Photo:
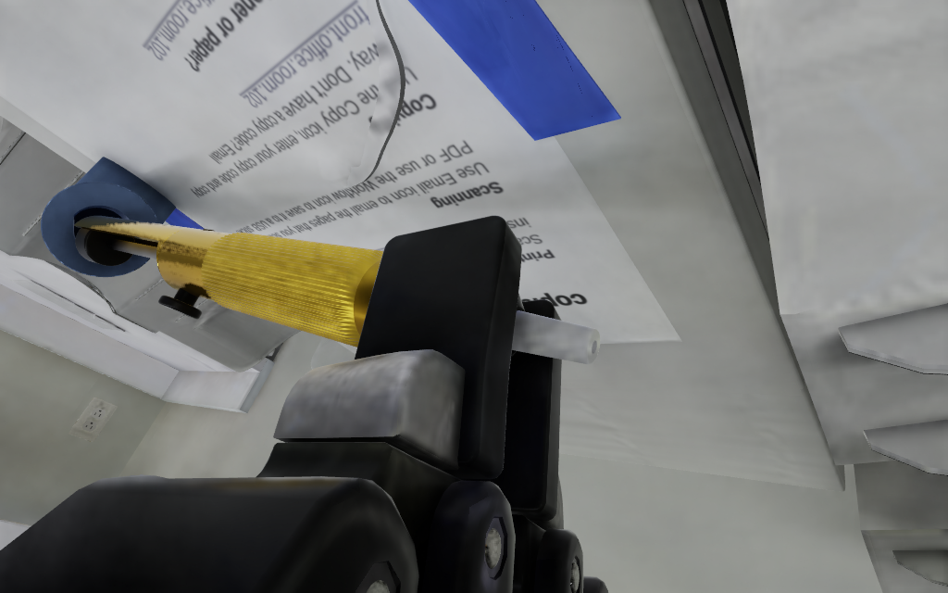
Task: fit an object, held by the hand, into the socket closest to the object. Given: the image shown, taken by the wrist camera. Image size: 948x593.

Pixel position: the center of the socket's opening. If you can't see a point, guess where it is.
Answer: (103, 230)
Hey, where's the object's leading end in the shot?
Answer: (101, 238)
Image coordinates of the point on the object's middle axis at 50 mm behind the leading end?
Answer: (163, 251)
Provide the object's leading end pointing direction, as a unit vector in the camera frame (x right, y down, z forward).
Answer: [-0.82, -0.15, 0.56]
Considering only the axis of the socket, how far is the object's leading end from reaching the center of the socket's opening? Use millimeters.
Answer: Hard to tell from nearly end-on: roughly 0 to 14 mm. A look from the side would help.
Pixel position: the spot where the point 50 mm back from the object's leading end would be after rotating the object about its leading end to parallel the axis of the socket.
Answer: (106, 242)
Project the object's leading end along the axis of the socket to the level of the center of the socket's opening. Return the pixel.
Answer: (100, 238)
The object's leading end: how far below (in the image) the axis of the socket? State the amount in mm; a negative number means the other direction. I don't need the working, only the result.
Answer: 3.1
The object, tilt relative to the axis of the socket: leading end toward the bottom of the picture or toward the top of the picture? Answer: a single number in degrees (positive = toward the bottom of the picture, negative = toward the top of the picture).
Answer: -4
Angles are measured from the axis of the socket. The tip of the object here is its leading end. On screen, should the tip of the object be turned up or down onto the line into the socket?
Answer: down
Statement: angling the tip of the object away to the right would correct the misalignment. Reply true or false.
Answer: true
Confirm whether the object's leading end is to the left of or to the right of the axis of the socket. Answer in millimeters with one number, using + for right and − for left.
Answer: -1.3
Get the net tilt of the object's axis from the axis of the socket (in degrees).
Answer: 16°
